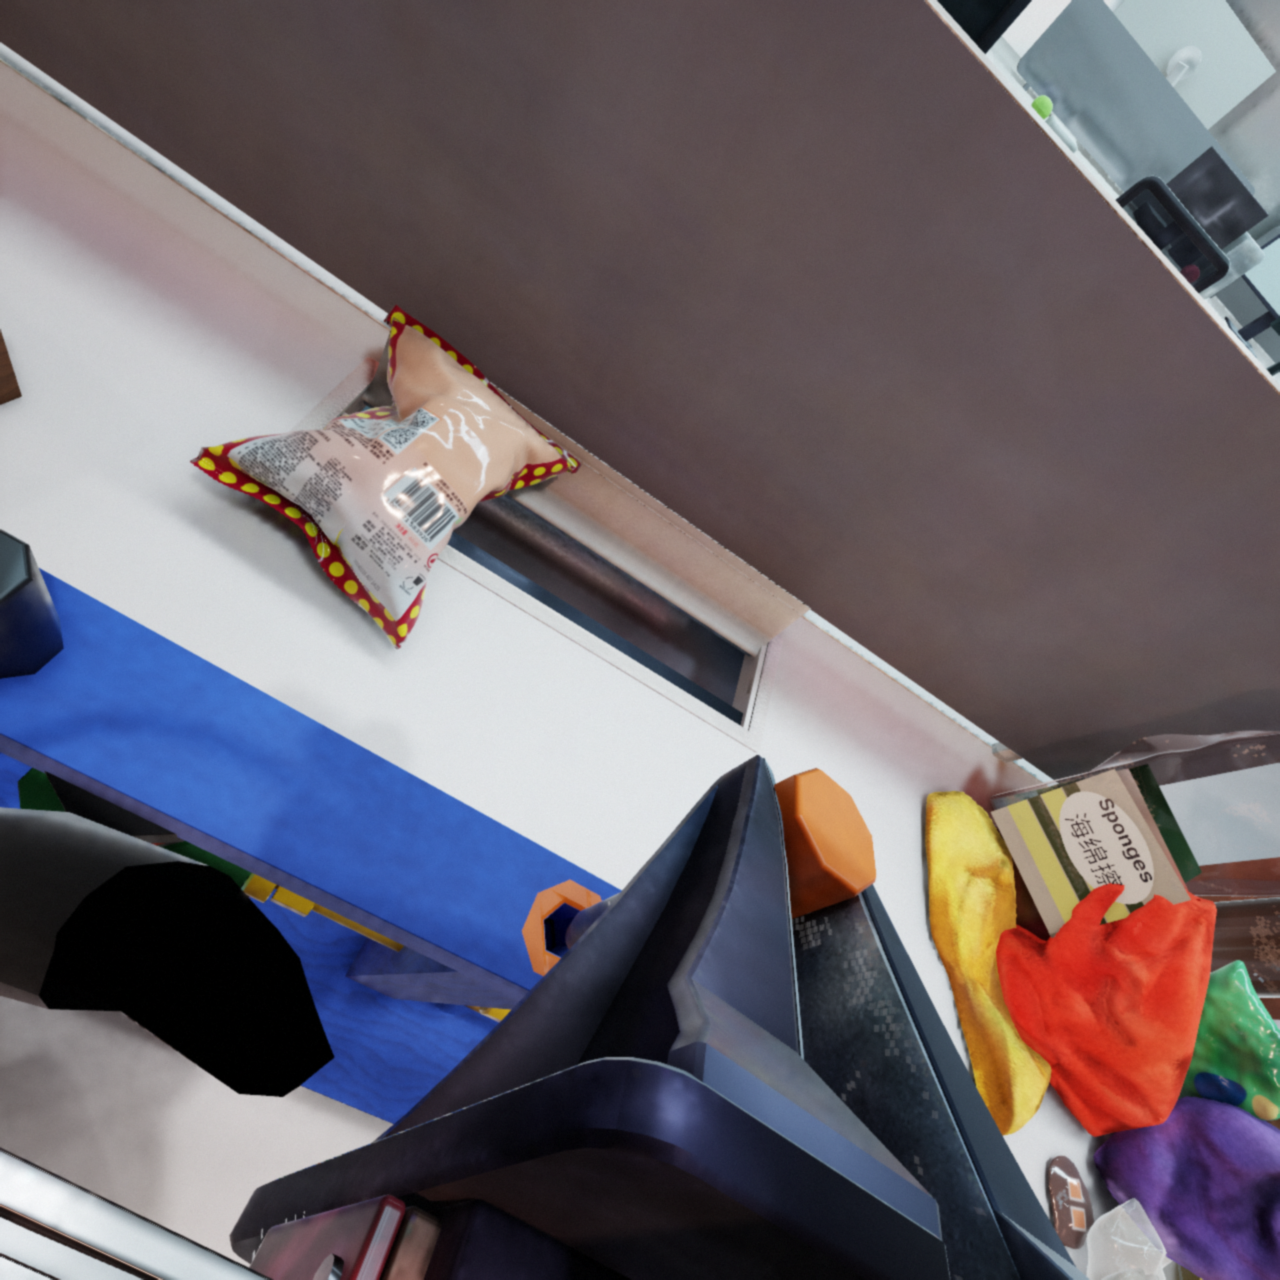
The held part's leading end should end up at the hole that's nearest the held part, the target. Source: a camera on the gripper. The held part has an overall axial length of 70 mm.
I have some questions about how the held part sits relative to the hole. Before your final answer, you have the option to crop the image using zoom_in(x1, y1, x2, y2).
zoom_in(470, 860, 610, 1000)
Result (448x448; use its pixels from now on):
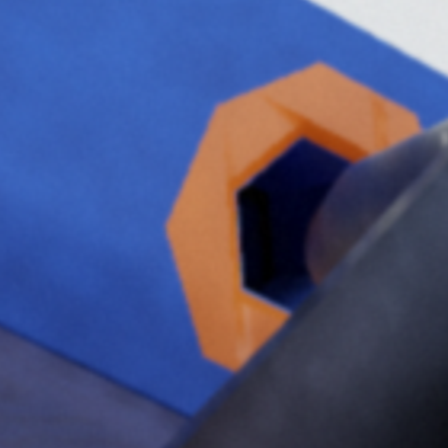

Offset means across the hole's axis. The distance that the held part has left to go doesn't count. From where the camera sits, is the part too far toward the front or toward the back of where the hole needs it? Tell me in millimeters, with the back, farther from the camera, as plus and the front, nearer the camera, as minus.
-4.6 mm

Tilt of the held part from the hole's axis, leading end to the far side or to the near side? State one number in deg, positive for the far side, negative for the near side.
-13

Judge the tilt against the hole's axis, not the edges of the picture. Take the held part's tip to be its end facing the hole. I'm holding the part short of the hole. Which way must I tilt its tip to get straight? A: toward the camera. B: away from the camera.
B

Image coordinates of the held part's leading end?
(340, 253)

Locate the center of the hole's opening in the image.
(314, 229)

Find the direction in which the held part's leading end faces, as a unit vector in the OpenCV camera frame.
[-0.66, 0.51, 0.55]

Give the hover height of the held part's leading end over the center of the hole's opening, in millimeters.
13.9

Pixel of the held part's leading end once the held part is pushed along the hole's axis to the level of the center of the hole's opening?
(259, 263)
